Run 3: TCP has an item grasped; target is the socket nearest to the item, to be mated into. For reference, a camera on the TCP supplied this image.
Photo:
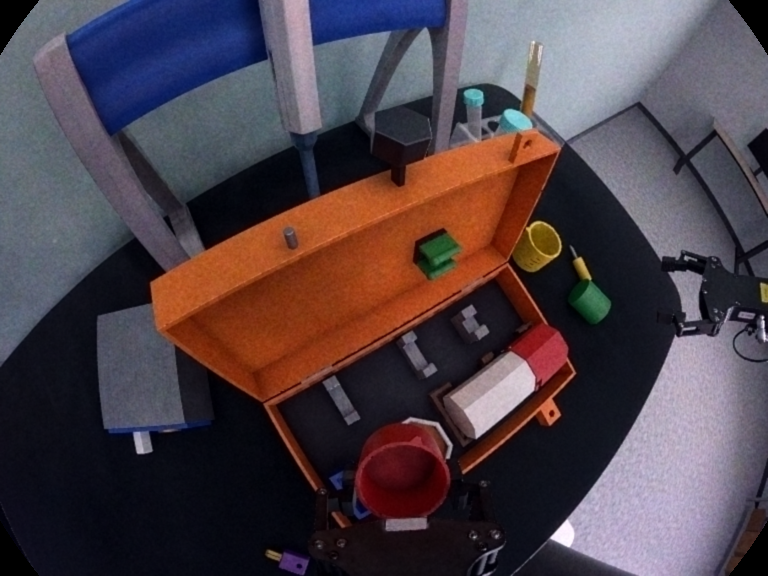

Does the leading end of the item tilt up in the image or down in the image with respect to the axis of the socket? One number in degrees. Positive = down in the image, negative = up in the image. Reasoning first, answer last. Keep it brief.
Leading end at x=400, y=459
30 mm back along its center line: x=402, y=476
If it were straight, that would be at x=409, y=468
The difference has a component of 7.9 px down in the image
At about 1.48 px/mm, that's 7.9 / 1.48 = 5.3 mm
Its tail end leans asin(5.3 / 30) = 10° that way, so its leading end points up in the image
Final answer: -10
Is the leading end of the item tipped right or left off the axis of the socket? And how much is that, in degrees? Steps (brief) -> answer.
Leading end at x=400, y=459
30 mm back along its center line: x=402, y=476
If it were straight, that would be at x=409, y=468
The difference has a component of 7.4 px left
At about 1.59 px/mm, that's 7.4 / 1.59 = 4.7 mm
Its tail end leans asin(4.7 / 30) = 9° that way, so its leading end points right
Final answer: 9° right
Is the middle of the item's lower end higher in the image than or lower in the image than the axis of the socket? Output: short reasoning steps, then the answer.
Leading end at x=400, y=459, socket at x=416, y=453
Gap along the axis ≈ 61.7 mm
Pushed straight in, it lands at x=387, y=446
Its miss has a component of 8.9 px up in the image
Scale that way ≈ 1.04 px/mm
Offset = 8.9 / 1.04 = 8.6 mm
Final answer: higher
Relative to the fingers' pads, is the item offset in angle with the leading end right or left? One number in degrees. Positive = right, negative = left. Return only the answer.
0
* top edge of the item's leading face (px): x=400, y=422
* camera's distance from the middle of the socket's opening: 29.8 cm
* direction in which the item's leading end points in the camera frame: [0.02, 0.17, 0.98]
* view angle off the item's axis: 22°
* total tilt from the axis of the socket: 14°
